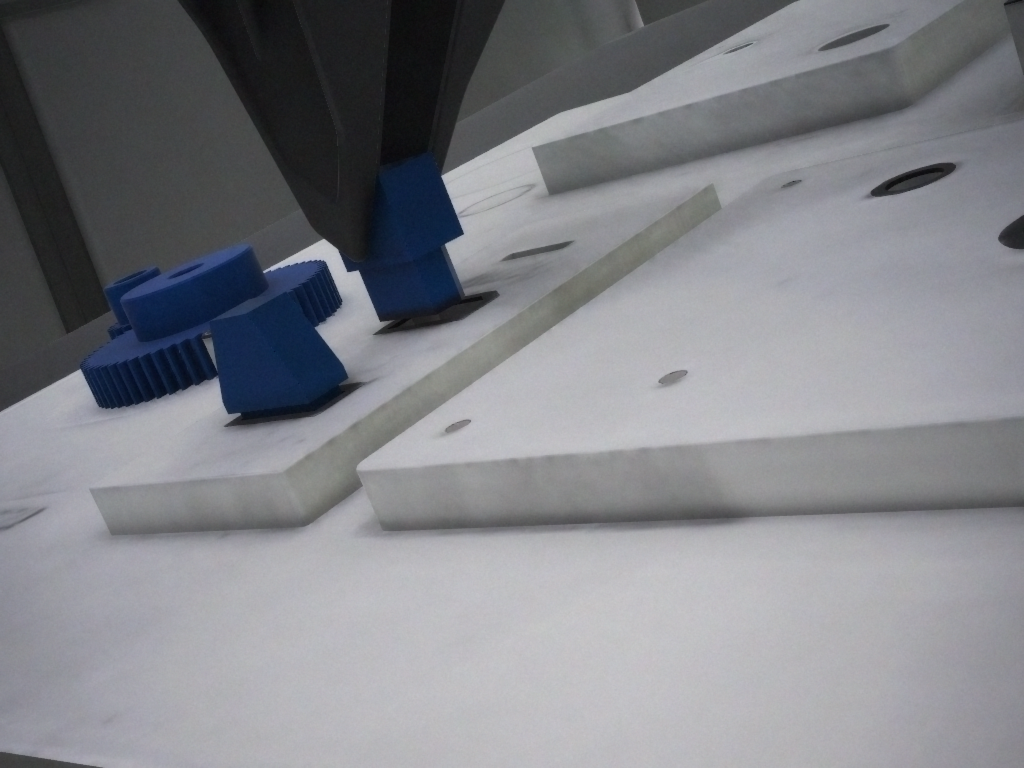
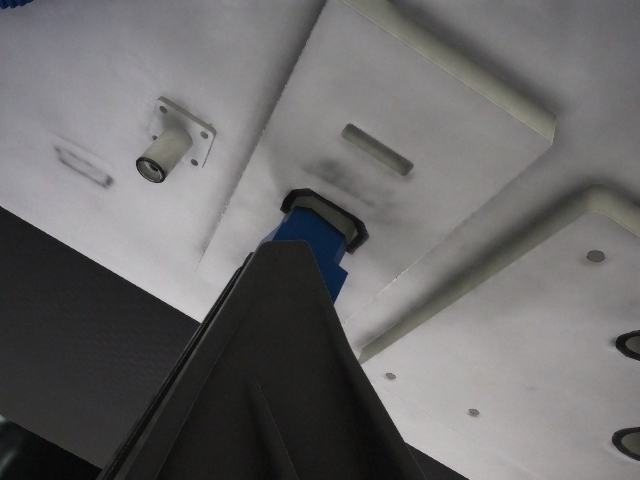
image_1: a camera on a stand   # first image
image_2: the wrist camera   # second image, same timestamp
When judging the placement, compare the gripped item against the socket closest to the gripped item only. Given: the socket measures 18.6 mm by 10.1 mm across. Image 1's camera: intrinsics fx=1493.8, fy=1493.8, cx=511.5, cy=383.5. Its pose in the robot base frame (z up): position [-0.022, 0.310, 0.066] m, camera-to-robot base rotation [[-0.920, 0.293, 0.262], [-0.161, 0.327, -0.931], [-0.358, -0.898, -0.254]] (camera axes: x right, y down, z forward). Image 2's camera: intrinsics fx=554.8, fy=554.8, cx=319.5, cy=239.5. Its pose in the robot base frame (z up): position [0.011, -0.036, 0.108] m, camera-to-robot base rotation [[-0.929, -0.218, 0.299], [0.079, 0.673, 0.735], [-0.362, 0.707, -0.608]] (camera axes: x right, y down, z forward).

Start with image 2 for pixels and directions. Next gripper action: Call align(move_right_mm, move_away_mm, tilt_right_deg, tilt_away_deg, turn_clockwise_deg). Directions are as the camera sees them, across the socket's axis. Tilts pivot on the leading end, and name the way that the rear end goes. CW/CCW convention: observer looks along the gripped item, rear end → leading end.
align(0.2, -2.6, 1, 1, -10)

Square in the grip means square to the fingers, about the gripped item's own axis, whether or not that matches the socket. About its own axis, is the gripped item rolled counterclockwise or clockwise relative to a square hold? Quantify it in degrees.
Clockwise, 3 degrees
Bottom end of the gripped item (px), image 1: (426, 307)
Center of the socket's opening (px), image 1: (440, 311)
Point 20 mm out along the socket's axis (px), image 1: (396, 204)
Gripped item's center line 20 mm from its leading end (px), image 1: (382, 199)
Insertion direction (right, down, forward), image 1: [0.36, 0.90, 0.25]
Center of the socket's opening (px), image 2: (325, 219)
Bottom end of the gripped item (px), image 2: (319, 229)
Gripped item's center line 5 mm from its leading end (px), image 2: (312, 242)
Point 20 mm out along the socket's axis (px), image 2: (295, 276)
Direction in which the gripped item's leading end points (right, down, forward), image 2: [0.37, -0.69, 0.62]
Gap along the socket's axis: 1.8 mm
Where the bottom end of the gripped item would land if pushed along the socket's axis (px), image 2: (321, 224)
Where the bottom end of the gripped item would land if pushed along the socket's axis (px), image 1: (430, 317)
